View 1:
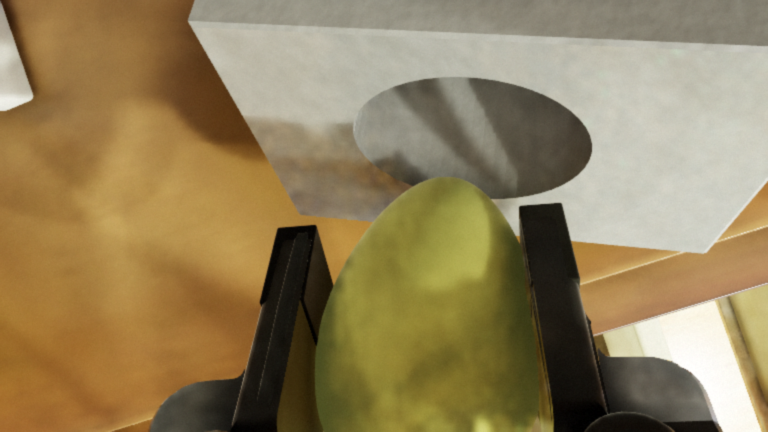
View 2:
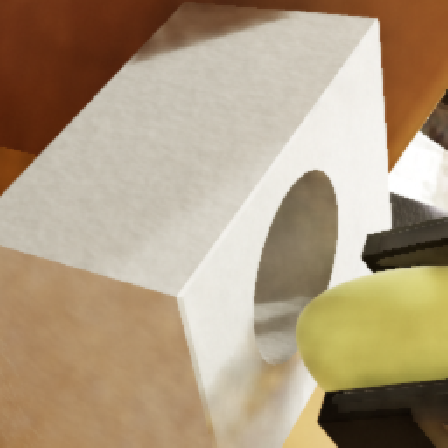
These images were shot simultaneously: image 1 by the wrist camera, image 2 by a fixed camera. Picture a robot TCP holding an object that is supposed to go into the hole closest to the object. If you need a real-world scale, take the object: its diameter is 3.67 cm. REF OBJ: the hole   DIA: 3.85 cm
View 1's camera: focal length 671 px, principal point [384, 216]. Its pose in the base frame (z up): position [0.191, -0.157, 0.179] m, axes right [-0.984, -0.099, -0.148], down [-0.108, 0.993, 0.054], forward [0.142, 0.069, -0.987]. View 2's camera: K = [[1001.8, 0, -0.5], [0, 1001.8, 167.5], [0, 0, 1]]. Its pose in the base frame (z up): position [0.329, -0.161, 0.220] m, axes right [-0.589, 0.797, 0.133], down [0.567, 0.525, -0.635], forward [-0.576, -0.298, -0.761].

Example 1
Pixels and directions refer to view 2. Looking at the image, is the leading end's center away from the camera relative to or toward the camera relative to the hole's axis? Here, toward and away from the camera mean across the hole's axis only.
Away
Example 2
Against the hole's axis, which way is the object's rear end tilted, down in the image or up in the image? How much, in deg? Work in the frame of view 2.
0°
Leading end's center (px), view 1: [451, 181]
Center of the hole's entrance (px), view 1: [469, 147]
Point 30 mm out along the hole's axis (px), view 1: [447, 325]
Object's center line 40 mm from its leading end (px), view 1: [423, 406]
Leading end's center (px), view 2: [299, 324]
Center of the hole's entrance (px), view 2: [298, 267]
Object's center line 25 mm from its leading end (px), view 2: [429, 361]
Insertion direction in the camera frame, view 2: [-0.77, -0.18, 0.61]
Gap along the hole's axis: 0.2 mm
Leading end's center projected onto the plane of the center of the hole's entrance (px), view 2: [297, 324]
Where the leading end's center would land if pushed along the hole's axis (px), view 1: [451, 180]
